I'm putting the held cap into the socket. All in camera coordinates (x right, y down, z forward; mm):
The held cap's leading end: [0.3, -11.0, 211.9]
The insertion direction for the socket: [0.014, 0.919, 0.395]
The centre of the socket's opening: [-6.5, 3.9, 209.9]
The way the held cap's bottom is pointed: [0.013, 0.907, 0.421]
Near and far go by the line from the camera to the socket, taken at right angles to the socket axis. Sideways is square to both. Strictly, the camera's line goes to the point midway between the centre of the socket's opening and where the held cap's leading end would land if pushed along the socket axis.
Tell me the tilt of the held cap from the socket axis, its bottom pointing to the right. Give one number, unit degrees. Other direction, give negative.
0
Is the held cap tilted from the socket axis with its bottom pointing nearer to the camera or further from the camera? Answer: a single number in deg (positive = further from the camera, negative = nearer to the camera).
2
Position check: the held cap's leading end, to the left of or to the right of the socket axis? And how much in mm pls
Right, 7.1 mm
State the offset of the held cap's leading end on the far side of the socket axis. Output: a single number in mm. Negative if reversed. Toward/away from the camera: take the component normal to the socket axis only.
7.6
